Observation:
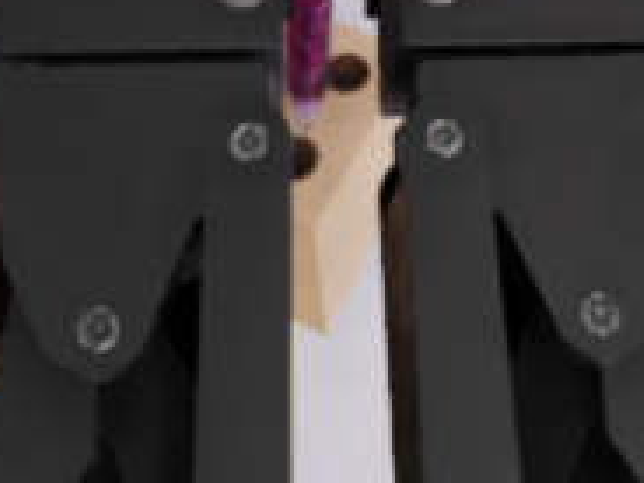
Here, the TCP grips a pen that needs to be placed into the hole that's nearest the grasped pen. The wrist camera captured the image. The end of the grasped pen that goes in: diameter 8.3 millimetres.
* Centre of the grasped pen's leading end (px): (306, 131)
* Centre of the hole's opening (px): (293, 157)
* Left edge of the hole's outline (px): (270, 161)
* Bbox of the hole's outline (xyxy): [270, 138, 315, 178]
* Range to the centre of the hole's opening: 23.8 cm
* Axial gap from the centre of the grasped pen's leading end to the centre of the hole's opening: 1.0 mm
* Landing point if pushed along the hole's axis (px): (306, 134)
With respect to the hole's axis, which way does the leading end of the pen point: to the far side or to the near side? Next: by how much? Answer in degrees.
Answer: Far side, 3°
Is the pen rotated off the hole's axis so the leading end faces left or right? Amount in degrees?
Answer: Left, 5°
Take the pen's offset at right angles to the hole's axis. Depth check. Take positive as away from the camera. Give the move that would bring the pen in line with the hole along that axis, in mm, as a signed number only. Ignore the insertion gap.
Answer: -4.7
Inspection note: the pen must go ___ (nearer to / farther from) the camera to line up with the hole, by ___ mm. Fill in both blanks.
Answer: Nearer to, 4.7 mm
